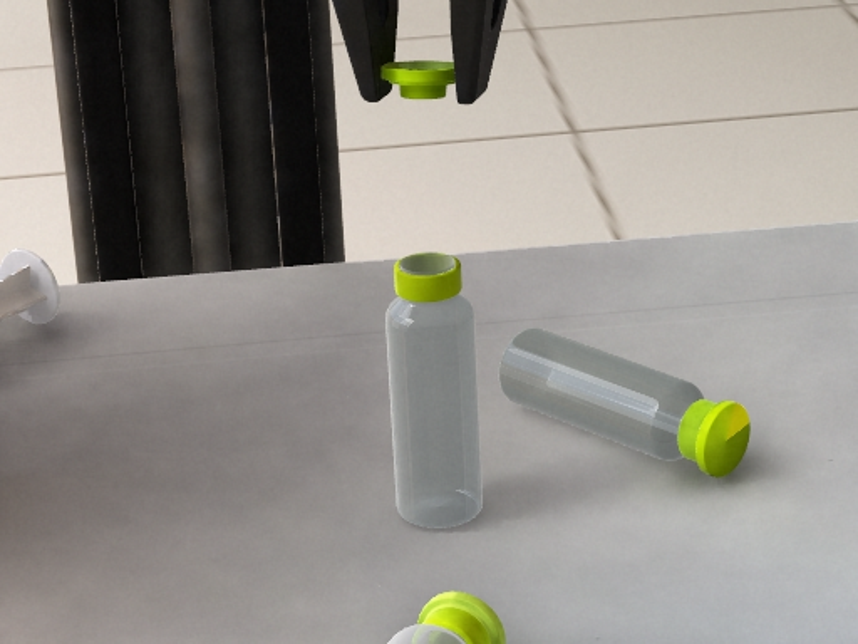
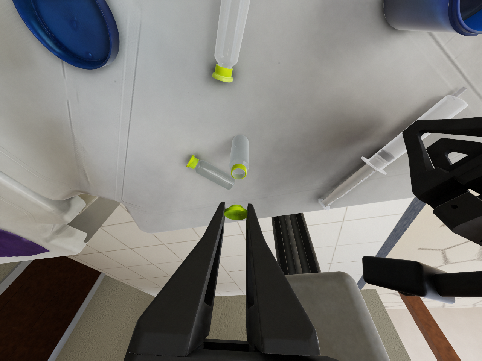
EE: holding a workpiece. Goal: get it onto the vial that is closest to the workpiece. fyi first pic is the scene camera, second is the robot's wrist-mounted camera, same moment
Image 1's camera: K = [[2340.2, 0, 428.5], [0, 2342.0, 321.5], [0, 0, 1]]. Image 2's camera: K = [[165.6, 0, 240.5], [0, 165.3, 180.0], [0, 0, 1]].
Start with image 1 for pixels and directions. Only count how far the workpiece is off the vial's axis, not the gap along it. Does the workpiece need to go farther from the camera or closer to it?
Closer to the camera, by 2.7 mm.

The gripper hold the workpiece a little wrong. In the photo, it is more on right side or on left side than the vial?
Right side

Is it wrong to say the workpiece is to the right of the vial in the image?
No

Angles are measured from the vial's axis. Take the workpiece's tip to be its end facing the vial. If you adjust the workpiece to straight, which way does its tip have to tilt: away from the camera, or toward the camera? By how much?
Away from the camera, 11 degrees
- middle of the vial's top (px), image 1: (427, 264)
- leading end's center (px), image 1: (423, 96)
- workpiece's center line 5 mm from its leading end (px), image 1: (423, 72)
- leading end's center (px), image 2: (236, 207)
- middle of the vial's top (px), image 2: (238, 173)
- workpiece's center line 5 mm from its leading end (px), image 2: (236, 213)
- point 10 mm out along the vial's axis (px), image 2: (238, 181)
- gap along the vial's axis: 35.9 mm
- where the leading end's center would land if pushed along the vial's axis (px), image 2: (238, 176)
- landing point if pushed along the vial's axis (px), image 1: (430, 259)
